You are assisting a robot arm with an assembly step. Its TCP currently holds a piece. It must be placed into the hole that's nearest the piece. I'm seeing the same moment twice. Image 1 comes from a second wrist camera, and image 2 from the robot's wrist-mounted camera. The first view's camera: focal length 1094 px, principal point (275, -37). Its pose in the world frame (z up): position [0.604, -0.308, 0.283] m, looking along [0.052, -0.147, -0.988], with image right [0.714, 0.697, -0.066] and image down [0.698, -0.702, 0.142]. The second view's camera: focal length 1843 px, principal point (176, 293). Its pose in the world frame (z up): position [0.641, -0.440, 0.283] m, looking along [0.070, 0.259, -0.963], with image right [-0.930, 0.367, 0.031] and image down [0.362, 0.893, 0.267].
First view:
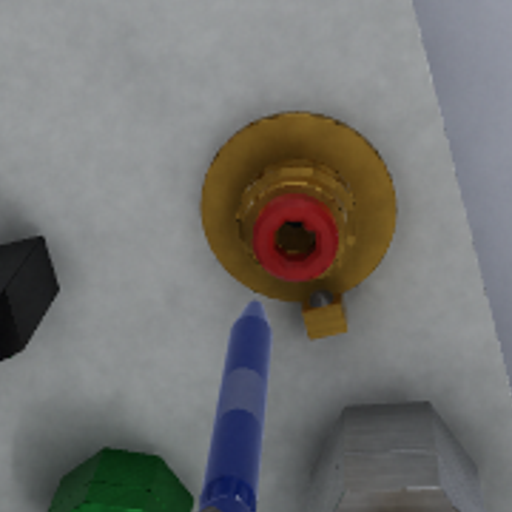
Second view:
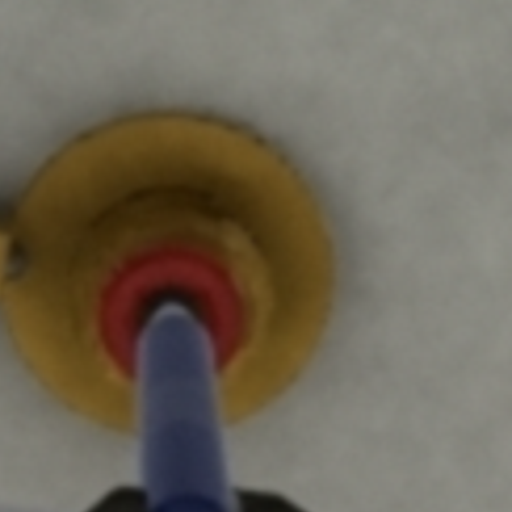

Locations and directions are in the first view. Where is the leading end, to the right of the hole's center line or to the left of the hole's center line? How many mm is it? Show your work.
Leading end at (254, 308), hole at (294, 243)
Gap along the axis ≈ 22.8 mm
Pushed straight in, it lands at (264, 258)
Its miss has a component of 27.8 px to the left
Scale that way ≈ 4.84 px/mm
Offset = 27.8 / 4.84 = 5.7 mm
Answer: Left, 5.7 mm
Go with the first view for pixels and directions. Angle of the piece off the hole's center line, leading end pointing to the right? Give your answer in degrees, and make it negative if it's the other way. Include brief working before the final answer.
Leading end at (254, 308)
50 mm back along its center line: (232, 468)
If it were straight, that would be at (224, 469)
The difference has a component of 8.0 px to the right
At about 7.08 px/mm, that's 8.0 / 7.08 = 1.1 mm
Its tail end leans asin(1.1 / 50) = 1° that way, so its leading end points to the left
Answer: -1
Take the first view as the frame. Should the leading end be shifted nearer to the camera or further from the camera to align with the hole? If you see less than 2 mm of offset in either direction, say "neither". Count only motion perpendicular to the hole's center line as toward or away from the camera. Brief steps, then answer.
The first view: leading end at (254, 308), hole at (294, 243)
The second view: leading end at (172, 318), hole at (172, 322)
Let g be the gap along the axis, d the offset away from the first view's camera, and s the offset to the right in the first view
s ≈ -5.7 mm
In the first view it looks 12.7 mm out along the axis: 0.39 g + 0.92 d + 0.03 s = 12.7
In the second view it looks -0.5 mm out along the axis: 0.28 g - 0.59 d + 0.75 s = -0.5
Solving: g = 22.7 mm, d = 4.4 mm
Answer: Nearer
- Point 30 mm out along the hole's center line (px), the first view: (286, 309)
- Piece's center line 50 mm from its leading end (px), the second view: (185, 500)
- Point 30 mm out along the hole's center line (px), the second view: (180, 402)
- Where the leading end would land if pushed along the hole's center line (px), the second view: (166, 265)
